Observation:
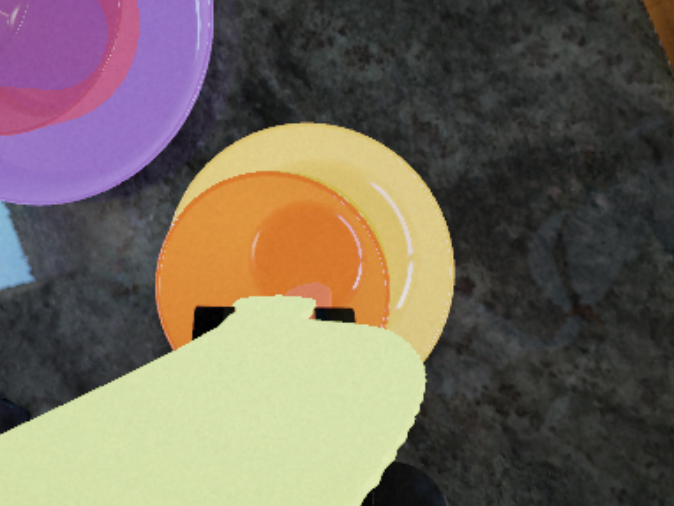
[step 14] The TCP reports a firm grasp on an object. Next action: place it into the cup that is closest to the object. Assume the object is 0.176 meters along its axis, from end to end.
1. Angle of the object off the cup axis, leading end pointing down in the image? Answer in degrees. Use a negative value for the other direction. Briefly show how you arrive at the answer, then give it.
Leading end at [278, 301]
50 mm back along its center line: [272, 309]
If it were straight, that would be at [234, 343]
The difference has a component of 34.4 px up in the image
At about 4.48 px/mm, that's 34.4 / 4.48 = 7.7 mm
Its rear end leans asin(7.7 / 50) = 9° that way, so its leading end points down in the image
So: 9
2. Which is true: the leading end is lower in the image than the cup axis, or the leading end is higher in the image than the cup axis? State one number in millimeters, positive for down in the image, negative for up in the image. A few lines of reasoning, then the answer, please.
Leading end at [278, 301], cup at [268, 291]
Gap along the axis ≈ 6.9 mm
Pushed straight in, it lands at [282, 296]
Its miss has a component of 4.8 px down in the image
Scale that way ≈ 3.14 px/mm
Offset = 4.8 / 3.14 = 1.5 mm
So: 1.5
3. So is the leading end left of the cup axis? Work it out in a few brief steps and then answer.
Leading end at [278, 301], cup at [268, 291]
Gap along the axis ≈ 6.9 mm
Pushed straight in, it lands at [282, 296]
Its miss has a component of 14.0 px right
Scale that way ≈ 3.09 px/mm
Offset = 14.0 / 3.09 = 4.5 mm
So: No
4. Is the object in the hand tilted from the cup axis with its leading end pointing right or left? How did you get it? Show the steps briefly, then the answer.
Leading end at [278, 301]
50 mm back along its center line: [272, 309]
If it were straight, that would be at [234, 343]
The difference has a component of 36.8 px right
At about 4.4 px/mm, that's 36.8 / 4.4 = 8.4 mm
Its rear end leans asin(8.4 / 50) = 10° that way, so its leading end points left
So: Left
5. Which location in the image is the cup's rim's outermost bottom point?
[269, 405]
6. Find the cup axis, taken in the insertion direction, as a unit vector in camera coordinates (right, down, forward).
[0.16, -0.03, 0.99]
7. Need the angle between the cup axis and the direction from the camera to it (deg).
16 degrees
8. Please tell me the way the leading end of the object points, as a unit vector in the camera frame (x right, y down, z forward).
[-0.01, 0.13, 0.99]
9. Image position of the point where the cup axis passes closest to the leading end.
[264, 295]
